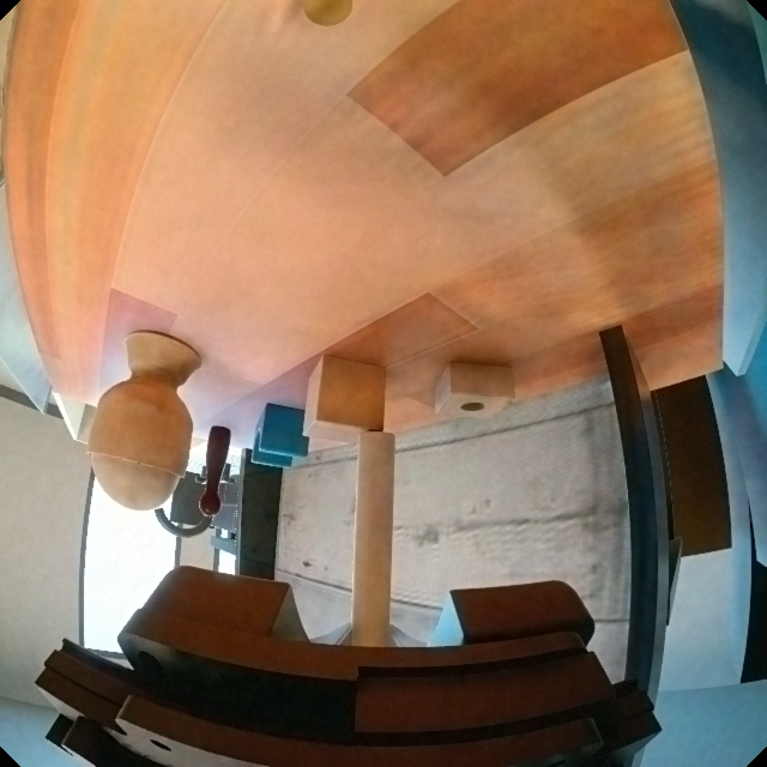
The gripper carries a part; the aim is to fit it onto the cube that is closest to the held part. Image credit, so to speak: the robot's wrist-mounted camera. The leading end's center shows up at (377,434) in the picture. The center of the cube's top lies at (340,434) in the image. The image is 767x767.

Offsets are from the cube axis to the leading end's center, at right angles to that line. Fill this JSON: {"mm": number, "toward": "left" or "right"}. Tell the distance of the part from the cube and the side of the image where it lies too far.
{"mm": 15.6, "toward": "right"}
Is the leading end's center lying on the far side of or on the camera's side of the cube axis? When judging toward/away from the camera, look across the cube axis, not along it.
camera's side
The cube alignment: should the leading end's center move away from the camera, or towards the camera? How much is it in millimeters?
away, 6.1 mm
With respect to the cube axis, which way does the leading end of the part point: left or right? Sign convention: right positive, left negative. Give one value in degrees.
-1.3
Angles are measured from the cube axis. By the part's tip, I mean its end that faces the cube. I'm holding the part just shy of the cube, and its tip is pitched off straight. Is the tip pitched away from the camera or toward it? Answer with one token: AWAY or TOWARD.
TOWARD
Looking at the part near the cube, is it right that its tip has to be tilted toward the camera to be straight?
No
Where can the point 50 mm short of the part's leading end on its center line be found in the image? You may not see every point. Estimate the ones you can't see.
(374,553)
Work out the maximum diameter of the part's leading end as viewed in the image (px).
36 px
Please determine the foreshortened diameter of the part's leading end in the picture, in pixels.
7 px
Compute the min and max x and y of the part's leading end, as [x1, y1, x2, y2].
[358, 431, 395, 438]
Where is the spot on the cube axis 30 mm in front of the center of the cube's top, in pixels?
(335,502)
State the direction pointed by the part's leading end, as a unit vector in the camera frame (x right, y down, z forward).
[0.02, -0.94, 0.34]
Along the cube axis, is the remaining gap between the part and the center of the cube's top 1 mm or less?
yes
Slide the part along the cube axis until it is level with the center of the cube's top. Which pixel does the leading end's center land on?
(377,432)
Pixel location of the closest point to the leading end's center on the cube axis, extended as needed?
(340,436)
